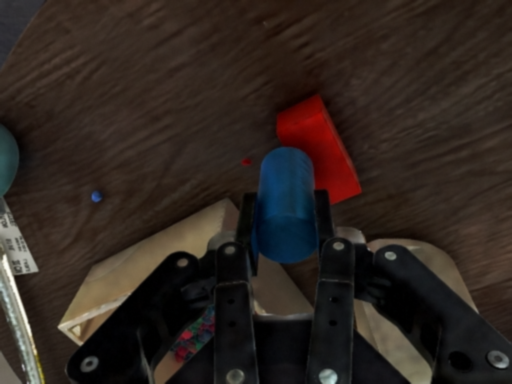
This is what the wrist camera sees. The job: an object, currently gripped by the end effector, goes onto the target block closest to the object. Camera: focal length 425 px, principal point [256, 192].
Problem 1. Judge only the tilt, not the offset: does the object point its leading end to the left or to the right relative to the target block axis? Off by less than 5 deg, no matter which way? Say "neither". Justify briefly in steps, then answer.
Leading end at [287, 169]
50 mm back along its center line: [286, 226]
If it were straight, that would be at [286, 221]
The difference has a component of 0.7 px to the left
At about 2.15 px/mm, that's 0.7 / 2.15 = 0.3 mm
Its back end leans asin(0.3 / 50) = 0° that way
Answer: neither
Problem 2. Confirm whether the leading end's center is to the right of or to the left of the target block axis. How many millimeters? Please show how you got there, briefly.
Leading end at [287, 169], target block at [320, 164]
Gap along the axis ≈ 6.5 mm
Pushed straight on, it lands at [287, 163]
Its miss has a component of 33.2 px to the left
Scale that way ≈ 1.75 px/mm
Offset = 33.2 / 1.75 = 19.0 mm
Answer: 19.0 mm left
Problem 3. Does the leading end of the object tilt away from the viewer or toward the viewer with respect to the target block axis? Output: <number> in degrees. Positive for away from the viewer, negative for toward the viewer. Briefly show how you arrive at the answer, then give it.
Leading end at [287, 169]
50 mm back along its center line: [286, 226]
If it were straight, that would be at [286, 221]
The difference has a component of 5.0 px away from the viewer
At about 1.73 px/mm, that's 5.0 / 1.73 = 2.9 mm
Its back end leans asin(2.9 / 50) = 3° that way, so its leading end points toward the viewer
Answer: -3
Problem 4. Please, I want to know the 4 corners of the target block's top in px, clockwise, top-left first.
[275, 133], [321, 111], [362, 193], [319, 210]
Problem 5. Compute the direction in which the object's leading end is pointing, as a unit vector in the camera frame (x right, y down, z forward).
[0.07, -0.58, 0.81]
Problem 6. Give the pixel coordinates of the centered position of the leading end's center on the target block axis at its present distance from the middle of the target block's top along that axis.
[321, 169]
